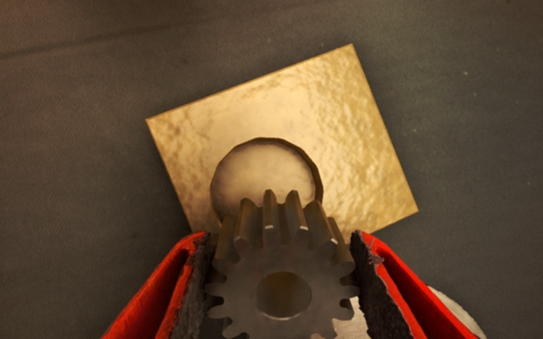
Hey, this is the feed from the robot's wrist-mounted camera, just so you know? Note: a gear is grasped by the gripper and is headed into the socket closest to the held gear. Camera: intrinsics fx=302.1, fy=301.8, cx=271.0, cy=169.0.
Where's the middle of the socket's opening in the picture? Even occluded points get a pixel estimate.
(267, 194)

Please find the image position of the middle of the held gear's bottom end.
(278, 245)

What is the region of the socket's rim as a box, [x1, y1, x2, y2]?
[209, 137, 322, 252]

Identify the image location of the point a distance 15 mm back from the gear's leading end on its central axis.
(280, 272)

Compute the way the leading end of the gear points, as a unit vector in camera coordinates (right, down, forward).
[-0.02, -0.30, 0.95]

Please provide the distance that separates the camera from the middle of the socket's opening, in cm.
11.6 cm

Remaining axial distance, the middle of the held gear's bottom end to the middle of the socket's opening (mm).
Unclear when looking along the axis: about 9 to 21 mm. A side view would settle it.

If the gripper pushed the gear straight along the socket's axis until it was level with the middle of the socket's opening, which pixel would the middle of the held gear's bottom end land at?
(274, 238)

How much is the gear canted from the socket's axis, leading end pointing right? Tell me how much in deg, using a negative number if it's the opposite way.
6

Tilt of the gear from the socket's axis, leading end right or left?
Right

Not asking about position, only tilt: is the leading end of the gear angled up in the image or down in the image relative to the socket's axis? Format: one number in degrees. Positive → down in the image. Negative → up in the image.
-19

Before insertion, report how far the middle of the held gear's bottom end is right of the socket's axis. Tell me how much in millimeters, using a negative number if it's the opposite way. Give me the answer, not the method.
2

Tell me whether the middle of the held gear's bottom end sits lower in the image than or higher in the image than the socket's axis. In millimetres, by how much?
17 mm lower

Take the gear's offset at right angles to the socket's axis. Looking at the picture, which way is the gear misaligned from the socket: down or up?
Down
